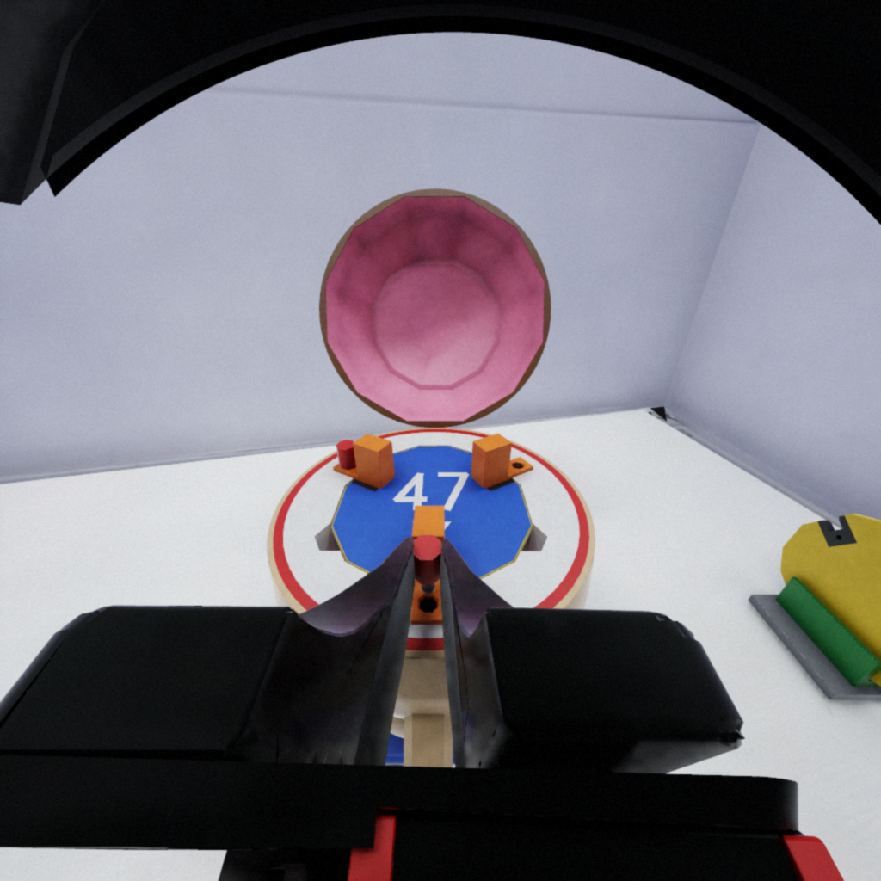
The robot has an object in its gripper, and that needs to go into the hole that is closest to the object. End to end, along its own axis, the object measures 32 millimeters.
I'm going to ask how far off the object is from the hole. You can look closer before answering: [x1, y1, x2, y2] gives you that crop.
[370, 530, 480, 640]
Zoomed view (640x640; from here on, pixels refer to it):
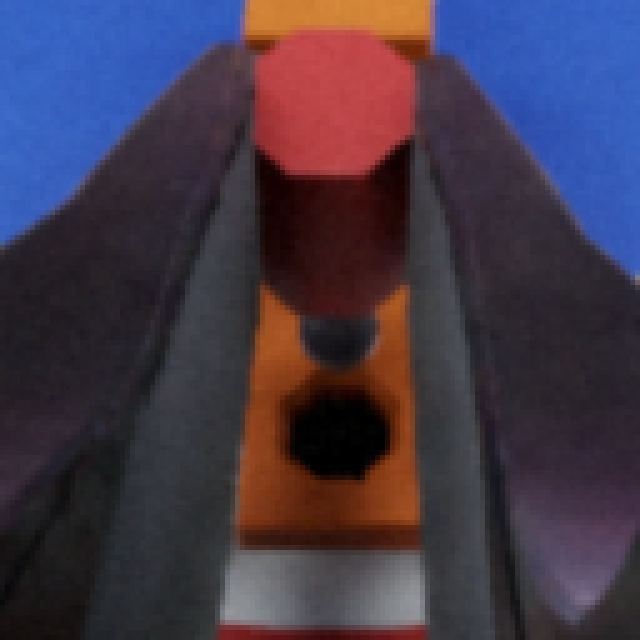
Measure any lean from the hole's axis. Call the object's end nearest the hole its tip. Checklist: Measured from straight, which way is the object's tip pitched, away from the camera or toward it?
The tip is pitched 5.5° away from the camera.
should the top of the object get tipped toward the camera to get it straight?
no
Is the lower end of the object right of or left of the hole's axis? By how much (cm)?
0.0 cm
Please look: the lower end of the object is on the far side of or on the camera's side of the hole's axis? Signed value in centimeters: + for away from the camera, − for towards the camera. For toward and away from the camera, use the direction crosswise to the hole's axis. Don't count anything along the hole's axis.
0.4
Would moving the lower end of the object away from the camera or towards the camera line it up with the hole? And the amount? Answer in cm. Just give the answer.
0.4 cm towards
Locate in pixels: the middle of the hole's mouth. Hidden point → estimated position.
(337, 425)
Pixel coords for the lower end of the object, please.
(340, 360)
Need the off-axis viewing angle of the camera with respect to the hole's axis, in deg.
34.9
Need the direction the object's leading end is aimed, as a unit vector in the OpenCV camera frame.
[0.00, 0.81, 0.59]
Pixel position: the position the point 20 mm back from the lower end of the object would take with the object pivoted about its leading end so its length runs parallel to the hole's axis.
(334, 178)
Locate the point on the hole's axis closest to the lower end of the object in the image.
(337, 413)
